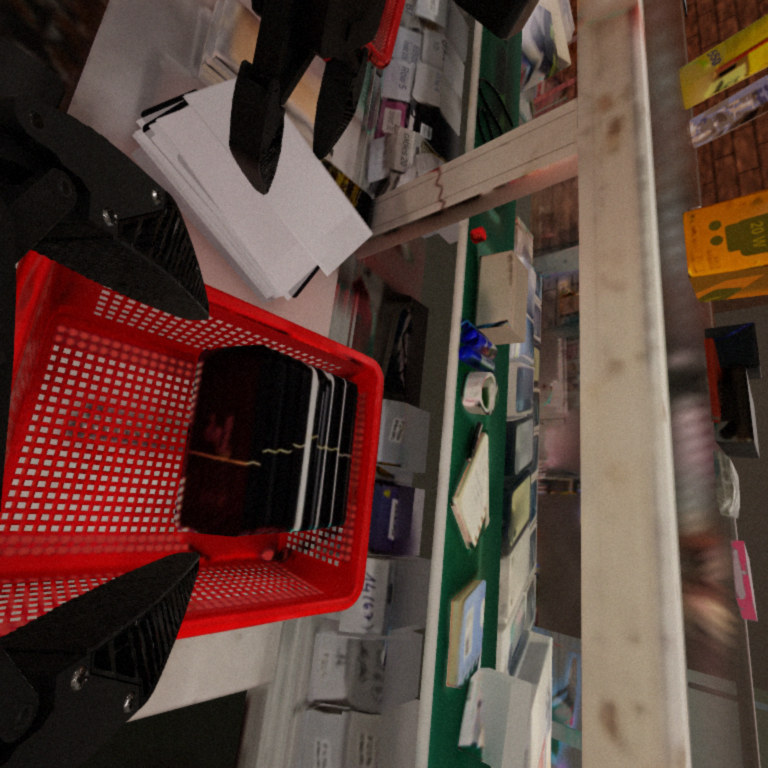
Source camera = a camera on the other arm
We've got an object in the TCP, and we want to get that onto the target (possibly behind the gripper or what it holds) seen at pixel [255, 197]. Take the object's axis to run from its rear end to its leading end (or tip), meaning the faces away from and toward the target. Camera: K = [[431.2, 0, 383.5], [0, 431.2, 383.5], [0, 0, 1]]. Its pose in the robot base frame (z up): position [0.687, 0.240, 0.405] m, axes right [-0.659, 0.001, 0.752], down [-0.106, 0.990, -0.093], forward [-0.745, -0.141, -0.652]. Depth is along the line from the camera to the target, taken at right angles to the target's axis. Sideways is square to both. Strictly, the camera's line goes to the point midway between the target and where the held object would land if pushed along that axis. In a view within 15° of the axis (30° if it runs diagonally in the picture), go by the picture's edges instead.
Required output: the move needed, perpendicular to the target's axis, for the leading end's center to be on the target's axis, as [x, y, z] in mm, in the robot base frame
[4.8, 4.0, 0.0]
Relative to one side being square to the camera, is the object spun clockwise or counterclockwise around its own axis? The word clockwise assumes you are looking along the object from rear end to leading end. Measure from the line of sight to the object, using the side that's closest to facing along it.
clockwise
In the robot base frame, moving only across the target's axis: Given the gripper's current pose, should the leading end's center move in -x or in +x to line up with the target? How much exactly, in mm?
+x, 4.8 mm
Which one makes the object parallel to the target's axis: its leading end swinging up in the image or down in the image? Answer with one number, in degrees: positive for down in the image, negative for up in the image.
-10
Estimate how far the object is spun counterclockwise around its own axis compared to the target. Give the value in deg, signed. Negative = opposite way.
-1
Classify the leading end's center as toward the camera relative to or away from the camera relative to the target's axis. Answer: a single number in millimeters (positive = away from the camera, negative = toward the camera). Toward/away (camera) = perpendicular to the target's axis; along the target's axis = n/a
+6.1
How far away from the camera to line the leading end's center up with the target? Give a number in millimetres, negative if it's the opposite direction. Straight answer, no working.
-6.1
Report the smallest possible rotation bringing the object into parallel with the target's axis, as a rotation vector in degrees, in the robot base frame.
[-7, -8, 0]
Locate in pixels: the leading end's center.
x=290, y=175
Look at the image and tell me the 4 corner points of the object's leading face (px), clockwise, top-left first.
x=182, y=96, x=254, y=73, x=372, y=234, x=327, y=276
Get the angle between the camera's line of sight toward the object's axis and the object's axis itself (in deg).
48°
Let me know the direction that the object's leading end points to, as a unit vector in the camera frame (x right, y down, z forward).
[-0.65, 0.22, 0.72]
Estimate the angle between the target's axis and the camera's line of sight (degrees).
42°
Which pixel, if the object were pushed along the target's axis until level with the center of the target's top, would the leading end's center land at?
x=260, y=195
